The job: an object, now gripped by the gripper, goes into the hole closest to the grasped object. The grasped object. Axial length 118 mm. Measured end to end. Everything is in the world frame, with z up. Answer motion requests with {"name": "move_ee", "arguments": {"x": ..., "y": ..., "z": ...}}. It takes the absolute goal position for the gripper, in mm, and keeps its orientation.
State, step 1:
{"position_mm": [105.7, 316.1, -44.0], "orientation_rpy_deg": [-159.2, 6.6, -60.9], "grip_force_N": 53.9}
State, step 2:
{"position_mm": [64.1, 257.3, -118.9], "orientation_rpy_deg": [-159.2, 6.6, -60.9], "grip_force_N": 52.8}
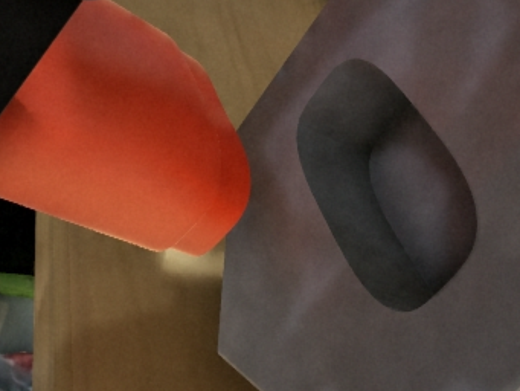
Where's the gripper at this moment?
[64.1, 257.3, -118.9]
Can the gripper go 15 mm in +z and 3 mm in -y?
{"name": "move_ee", "arguments": {"x": 64.1, "y": 254.3, "z": -103.9}}
